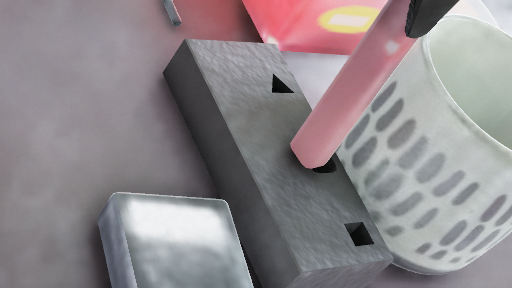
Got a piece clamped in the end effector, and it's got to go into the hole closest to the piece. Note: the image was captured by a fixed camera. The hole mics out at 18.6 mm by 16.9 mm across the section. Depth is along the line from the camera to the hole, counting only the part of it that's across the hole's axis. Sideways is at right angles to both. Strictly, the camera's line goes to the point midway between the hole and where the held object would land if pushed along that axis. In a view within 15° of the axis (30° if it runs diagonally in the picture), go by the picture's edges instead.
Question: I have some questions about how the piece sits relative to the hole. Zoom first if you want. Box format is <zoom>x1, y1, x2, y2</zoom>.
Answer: <zoom>250, 50, 430, 230</zoom>
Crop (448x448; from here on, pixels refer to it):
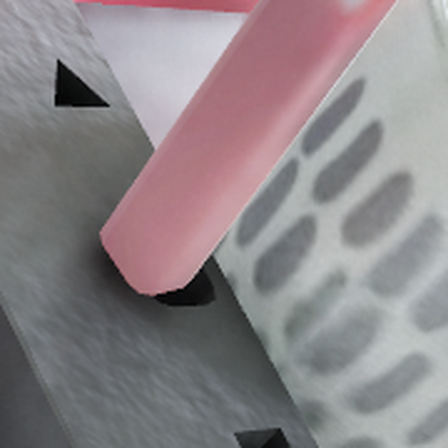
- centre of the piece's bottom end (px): (145, 256)
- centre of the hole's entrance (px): (168, 266)
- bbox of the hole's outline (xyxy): [122, 226, 215, 306]
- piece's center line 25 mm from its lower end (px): (206, 171)
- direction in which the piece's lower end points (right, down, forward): [-0.40, 0.61, 0.68]
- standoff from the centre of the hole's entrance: 2.3 mm
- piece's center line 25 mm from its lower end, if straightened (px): (218, 171)

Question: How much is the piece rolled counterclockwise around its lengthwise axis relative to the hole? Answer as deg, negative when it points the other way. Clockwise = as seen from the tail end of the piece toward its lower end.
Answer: 6

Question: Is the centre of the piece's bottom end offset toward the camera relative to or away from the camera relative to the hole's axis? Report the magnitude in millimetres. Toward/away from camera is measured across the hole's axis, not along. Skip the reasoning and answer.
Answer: 5.6 mm toward

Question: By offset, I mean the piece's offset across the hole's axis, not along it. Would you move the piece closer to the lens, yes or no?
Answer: No

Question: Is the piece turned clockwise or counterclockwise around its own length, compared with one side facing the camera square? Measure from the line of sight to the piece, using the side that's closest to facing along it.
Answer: clockwise

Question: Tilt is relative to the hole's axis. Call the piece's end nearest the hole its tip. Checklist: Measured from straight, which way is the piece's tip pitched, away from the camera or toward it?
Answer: The tip is pitched 5° away from the camera.

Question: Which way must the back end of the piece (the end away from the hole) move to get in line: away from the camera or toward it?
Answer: Away from the camera

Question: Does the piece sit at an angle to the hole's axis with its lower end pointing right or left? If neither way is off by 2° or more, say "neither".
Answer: right

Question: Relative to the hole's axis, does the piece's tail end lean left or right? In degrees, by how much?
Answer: 4° left
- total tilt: 6°
